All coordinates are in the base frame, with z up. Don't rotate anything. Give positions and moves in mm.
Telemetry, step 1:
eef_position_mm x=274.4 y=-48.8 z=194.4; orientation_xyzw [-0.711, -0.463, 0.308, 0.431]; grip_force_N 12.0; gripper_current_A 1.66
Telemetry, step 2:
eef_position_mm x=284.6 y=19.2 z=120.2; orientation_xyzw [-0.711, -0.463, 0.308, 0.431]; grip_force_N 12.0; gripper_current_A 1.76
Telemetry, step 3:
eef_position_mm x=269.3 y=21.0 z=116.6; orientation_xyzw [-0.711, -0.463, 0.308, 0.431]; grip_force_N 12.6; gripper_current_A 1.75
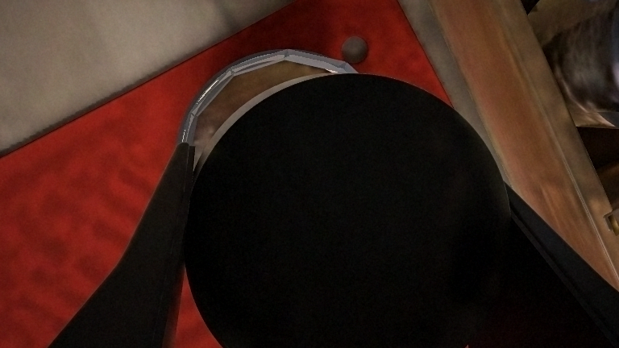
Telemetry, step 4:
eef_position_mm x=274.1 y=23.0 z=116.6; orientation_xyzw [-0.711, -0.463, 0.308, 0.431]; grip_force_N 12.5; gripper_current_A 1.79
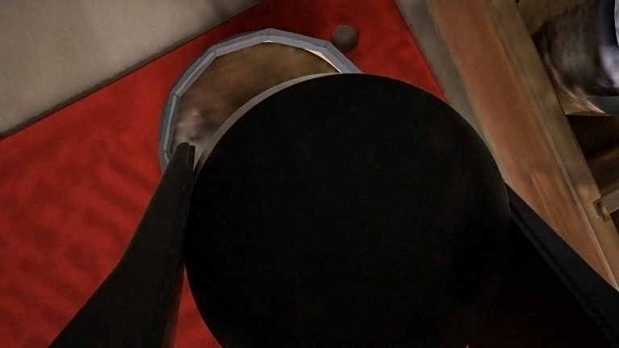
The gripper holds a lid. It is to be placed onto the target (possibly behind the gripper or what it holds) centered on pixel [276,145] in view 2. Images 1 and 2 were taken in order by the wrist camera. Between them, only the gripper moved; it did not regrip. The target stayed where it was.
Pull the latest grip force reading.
12.5 N
